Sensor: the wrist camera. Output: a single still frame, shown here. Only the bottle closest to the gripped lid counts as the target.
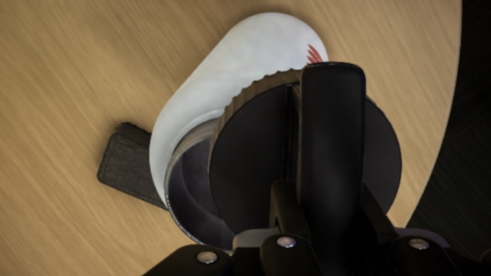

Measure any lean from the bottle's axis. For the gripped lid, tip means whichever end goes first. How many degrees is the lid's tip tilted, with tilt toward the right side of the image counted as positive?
-9°
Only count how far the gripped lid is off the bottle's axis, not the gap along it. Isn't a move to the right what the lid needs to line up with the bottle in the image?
No
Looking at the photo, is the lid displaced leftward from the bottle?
No
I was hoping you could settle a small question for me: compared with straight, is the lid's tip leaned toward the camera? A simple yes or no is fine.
No
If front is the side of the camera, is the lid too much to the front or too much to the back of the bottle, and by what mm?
Too much to the front, 27.5 mm.
